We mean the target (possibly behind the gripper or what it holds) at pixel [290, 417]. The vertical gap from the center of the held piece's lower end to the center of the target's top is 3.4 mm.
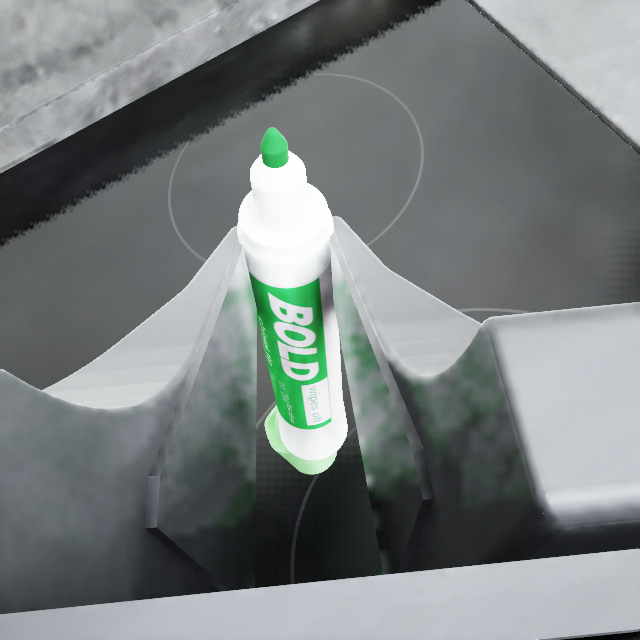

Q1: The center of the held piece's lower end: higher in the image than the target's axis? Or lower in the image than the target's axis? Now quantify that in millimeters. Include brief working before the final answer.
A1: Bottom at [313, 428], target at [290, 417]
Gap along the axis ≈ 3.4 mm
Pushed straight on, it lands at [316, 433]
Its miss has a component of 18.1 px down in the image
Scale that way ≈ 3.24 px/mm
Offset = 18.1 / 3.24 = 5.6 mm
Answer: Lower, 5.6 mm
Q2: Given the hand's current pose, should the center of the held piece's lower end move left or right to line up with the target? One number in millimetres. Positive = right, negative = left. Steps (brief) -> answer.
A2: Bottom at [313, 428], target at [290, 417]
Gap along the axis ≈ 3.4 mm
Pushed straight on, it lands at [316, 433]
Its miss has a component of 26.1 px right
Scale that way ≈ 3.38 px/mm
Offset = 26.1 / 3.38 = 7.7 mm
Answer: -7.7
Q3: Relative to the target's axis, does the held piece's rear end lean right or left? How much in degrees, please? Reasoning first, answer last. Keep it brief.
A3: Bottom at [313, 428]
50 mm back along its center line: [300, 337]
If it were straight, that would be at [261, 345]
The difference has a component of 38.3 px right
At about 4.31 px/mm, that's 38.3 / 4.31 = 8.9 mm
Its rear end leans asin(8.9 / 50) = 10° that way, so its bottom points left
Answer: Right, 10 deg
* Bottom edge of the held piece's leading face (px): [313, 460]
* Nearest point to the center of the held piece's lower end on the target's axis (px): [287, 412]
